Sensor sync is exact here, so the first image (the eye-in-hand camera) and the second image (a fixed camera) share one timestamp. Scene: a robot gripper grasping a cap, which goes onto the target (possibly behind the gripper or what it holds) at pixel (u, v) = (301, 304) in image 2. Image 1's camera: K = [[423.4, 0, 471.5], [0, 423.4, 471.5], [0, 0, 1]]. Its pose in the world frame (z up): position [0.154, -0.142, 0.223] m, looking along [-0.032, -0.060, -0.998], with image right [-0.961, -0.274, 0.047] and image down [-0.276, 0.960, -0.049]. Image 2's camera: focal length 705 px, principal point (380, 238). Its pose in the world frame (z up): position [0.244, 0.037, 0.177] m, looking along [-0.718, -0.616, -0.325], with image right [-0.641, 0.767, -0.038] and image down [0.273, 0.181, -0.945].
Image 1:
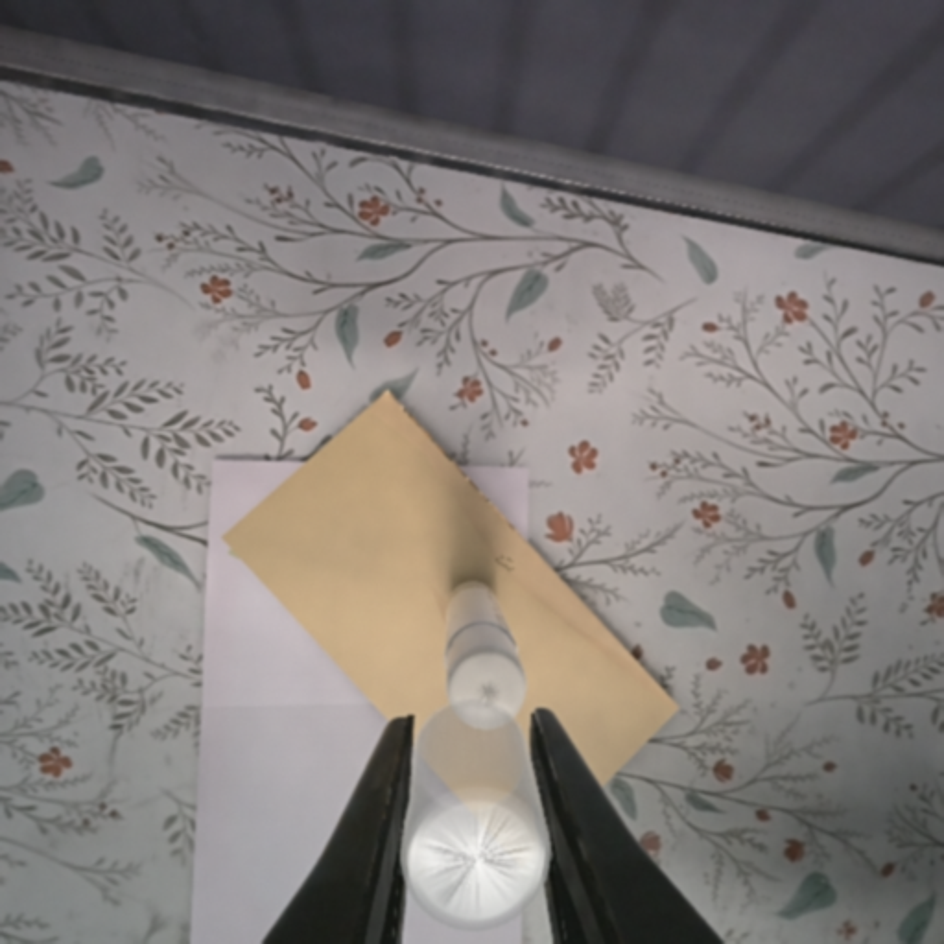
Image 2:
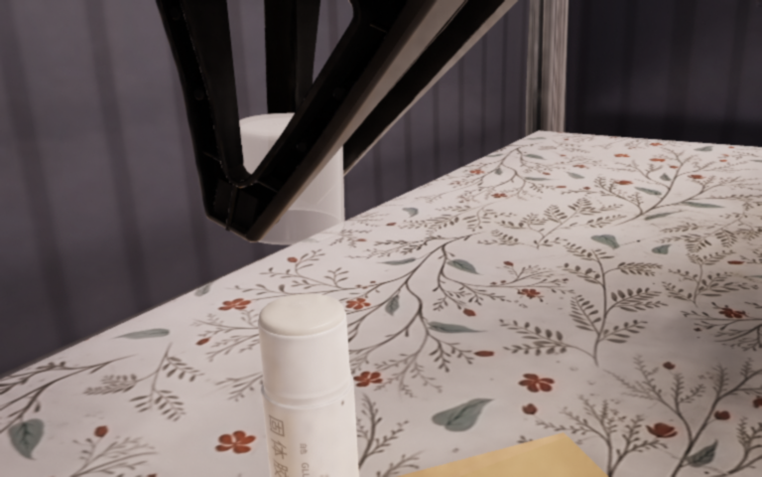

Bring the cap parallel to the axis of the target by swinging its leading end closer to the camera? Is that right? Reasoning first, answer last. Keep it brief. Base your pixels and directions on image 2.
If it were straight, the cap would be seen about 72° from end-on
It's seen about 70° from end-on
Its rear end leans 72 - 70 = 2° closer to the camera, so its leading end points farther from the camera
Answer: Yes

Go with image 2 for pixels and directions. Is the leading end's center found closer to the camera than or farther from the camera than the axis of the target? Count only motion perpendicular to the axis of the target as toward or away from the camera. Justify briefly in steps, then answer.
Image 2: leading end at (291, 225), target at (301, 304)
Image 1: leading end at (470, 756), target at (487, 692)
Let g be the gap along the axis, d the offset away from image 2's camera, and s the offset to the right in image 2
s ≈ -0.8 mm
In image 2 it looks 19.2 mm out along the axis: 0.91 g + 0.4 d = 19.2
In image 1 it looks -6.3 mm across the axis (right is positive): 0.93 d + 0.37 s = -6.3
Solving: g = 23.9 mm, d = -6.5 mm
Answer: Closer

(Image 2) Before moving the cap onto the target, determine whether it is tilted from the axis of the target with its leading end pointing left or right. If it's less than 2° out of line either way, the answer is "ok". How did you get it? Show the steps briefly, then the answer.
Leading end at (291, 225)
20 mm back along its center line: (288, 145)
If it were straight, that would be at (284, 144)
The difference has a component of 3.9 px right
At about 4.3 px/mm, that's 3.9 / 4.3 = 0.9 mm
Its rear end leans asin(0.9 / 20) = 3° that way, so its leading end points left
Answer: Left
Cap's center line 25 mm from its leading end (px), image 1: (476, 858)
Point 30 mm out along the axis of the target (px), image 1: (500, 759)
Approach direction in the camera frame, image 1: [-0.05, 0.05, 1.00]
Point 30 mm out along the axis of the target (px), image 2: (292, 194)
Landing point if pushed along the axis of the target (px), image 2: (298, 314)
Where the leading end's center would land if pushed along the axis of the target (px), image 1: (466, 703)
